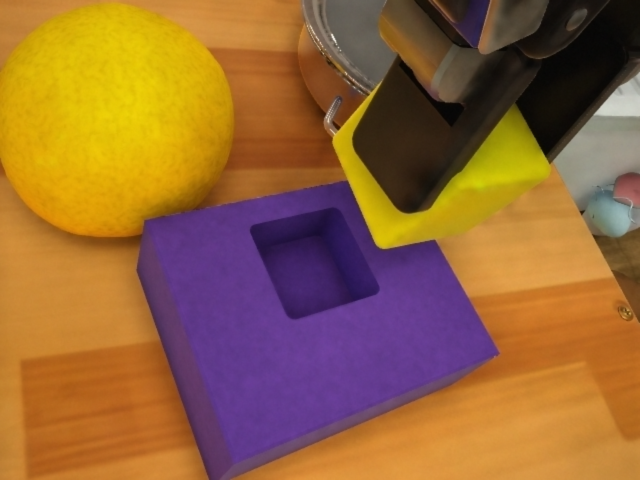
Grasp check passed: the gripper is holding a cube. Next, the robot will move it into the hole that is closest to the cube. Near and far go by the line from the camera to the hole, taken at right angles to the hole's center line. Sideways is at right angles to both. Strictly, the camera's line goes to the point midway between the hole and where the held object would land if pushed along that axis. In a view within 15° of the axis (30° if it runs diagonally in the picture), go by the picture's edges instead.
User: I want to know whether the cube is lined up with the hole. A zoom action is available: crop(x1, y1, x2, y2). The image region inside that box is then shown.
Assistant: crop(190, 50, 530, 390)
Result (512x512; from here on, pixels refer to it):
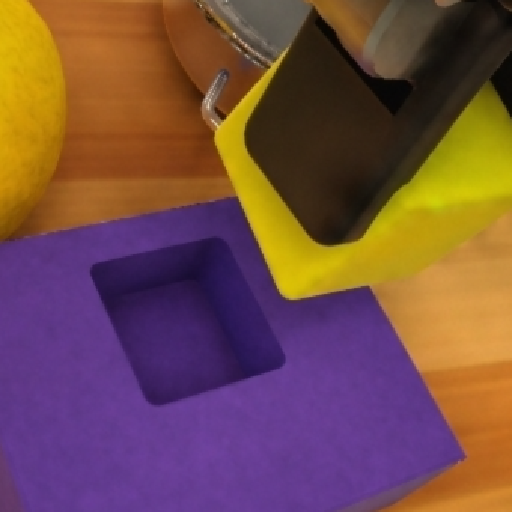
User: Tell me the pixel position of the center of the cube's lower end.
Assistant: (313, 209)
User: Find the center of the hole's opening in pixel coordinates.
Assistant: (189, 315)
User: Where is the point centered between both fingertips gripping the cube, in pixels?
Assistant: (382, 184)
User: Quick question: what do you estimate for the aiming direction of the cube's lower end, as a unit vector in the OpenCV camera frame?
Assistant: [-0.47, 0.44, 0.77]
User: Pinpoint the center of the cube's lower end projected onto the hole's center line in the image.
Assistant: (267, 194)
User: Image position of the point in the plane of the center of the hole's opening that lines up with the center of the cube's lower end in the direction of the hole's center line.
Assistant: (227, 326)
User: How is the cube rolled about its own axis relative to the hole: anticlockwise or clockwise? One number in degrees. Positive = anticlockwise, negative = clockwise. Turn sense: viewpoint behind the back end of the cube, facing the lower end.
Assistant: 0
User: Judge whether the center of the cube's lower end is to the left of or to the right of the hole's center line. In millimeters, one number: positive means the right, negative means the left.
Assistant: 7.1
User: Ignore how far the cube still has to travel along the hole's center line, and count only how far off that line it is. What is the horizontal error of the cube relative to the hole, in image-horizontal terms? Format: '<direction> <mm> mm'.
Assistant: right 7.1 mm
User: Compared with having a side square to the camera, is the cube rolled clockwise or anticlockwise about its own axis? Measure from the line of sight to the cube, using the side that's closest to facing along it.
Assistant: clockwise
